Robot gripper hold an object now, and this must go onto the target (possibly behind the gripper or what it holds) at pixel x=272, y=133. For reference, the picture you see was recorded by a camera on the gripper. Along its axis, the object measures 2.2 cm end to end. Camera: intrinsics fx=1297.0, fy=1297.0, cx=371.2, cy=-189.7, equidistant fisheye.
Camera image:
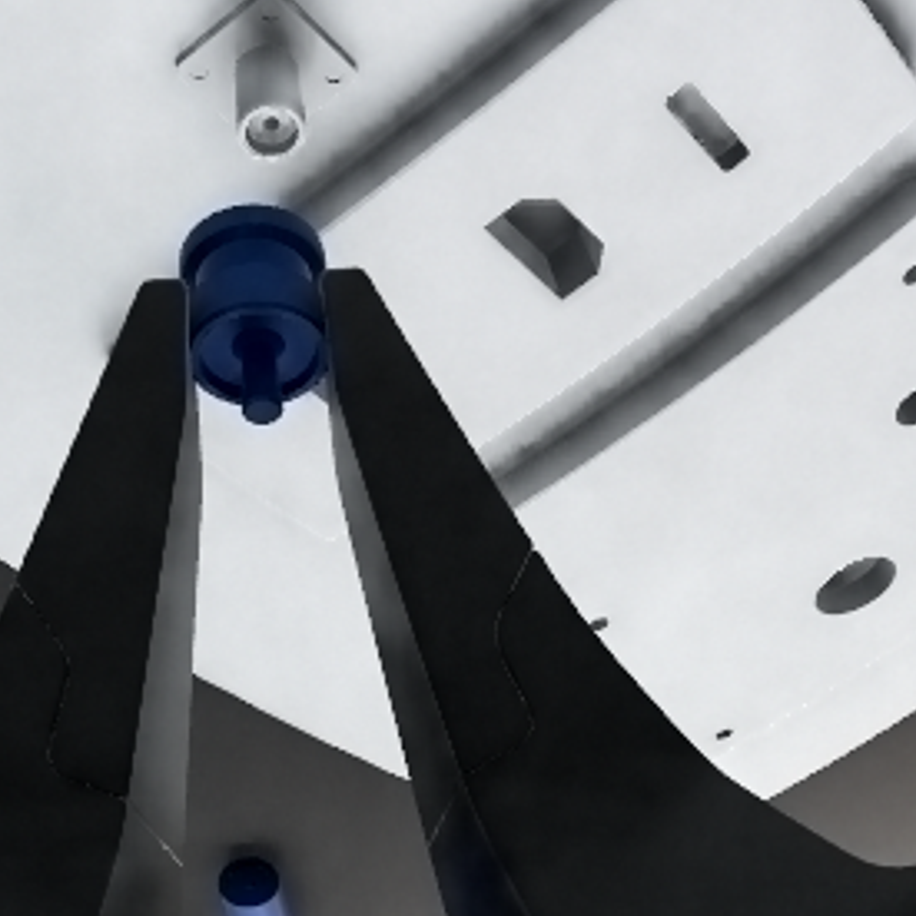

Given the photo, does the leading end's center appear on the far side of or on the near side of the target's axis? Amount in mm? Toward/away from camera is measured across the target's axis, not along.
2 mm to the near side

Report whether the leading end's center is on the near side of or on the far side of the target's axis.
Near side

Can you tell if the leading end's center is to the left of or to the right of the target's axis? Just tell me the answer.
Left

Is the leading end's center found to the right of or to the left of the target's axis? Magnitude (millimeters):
3 mm left

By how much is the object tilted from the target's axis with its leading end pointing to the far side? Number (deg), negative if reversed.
-1

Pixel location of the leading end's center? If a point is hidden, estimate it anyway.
(252, 259)

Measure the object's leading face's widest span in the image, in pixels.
145

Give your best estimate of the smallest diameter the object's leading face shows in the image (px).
112

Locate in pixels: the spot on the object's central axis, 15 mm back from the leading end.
(258, 359)

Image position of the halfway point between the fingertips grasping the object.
(241, 302)

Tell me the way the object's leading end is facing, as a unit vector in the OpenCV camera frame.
[-0.12, -0.32, 0.94]

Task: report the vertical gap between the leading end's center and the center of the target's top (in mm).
27

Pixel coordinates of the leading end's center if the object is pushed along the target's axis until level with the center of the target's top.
(244, 120)

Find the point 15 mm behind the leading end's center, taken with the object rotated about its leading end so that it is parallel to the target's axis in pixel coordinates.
(258, 355)
